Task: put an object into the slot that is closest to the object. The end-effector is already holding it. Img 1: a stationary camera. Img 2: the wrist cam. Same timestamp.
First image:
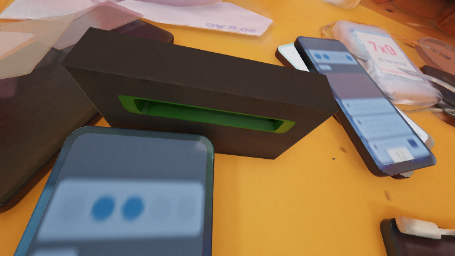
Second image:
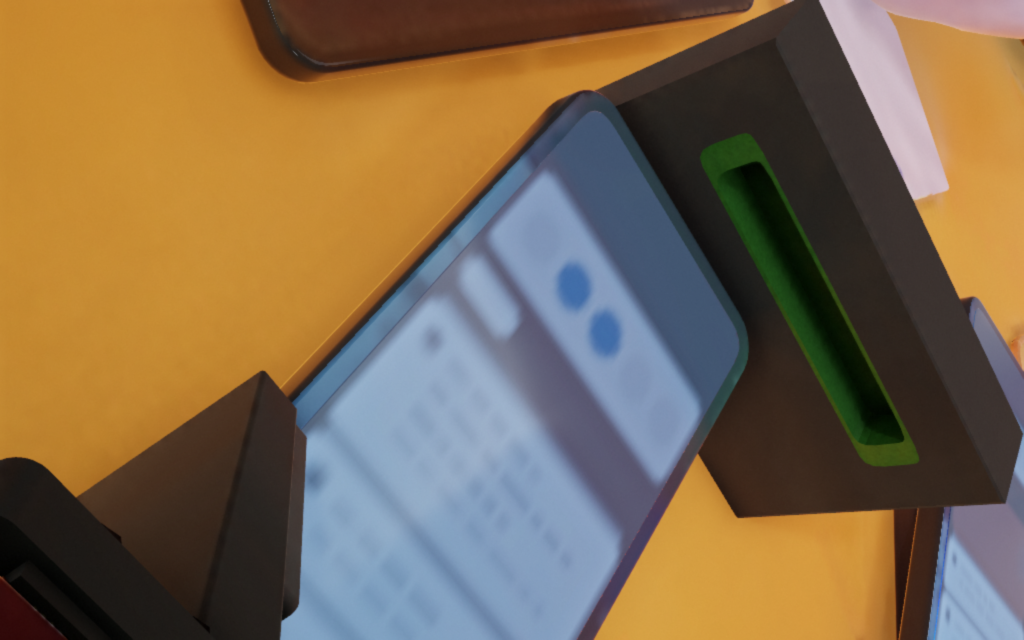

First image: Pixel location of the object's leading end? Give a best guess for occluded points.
[150, 132]
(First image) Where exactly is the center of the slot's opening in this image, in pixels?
[212, 116]
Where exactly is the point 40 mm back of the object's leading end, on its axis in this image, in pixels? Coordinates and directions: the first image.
[132, 218]
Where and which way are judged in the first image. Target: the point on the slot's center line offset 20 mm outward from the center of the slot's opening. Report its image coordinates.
[208, 155]
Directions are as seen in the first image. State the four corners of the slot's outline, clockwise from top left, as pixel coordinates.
[132, 97], [285, 121], [275, 131], [138, 112]
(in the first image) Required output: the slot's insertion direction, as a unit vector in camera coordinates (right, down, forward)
[0.04, -0.86, 0.51]
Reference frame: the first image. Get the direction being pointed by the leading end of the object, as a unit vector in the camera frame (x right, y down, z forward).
[-0.01, -0.90, 0.44]
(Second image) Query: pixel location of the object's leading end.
[667, 220]
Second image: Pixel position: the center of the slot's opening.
[813, 313]
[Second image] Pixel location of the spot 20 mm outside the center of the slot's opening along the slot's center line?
[781, 373]
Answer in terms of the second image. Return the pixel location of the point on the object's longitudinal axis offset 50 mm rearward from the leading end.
[548, 385]
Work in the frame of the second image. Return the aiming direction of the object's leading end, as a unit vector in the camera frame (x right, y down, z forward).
[0.50, -0.63, 0.59]
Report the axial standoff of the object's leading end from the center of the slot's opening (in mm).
4.4 mm
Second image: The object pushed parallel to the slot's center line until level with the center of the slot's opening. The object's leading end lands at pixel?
[676, 209]
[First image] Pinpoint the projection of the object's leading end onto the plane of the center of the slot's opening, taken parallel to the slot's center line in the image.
[152, 125]
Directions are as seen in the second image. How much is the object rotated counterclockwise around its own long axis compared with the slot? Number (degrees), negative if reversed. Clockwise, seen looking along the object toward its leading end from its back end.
-1
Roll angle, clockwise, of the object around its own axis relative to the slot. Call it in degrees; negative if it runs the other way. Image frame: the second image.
1
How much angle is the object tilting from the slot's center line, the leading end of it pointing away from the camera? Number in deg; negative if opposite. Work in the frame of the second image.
-5
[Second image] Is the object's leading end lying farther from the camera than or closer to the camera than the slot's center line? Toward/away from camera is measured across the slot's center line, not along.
closer
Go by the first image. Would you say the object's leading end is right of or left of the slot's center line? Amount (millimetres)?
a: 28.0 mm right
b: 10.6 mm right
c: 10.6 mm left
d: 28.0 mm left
d
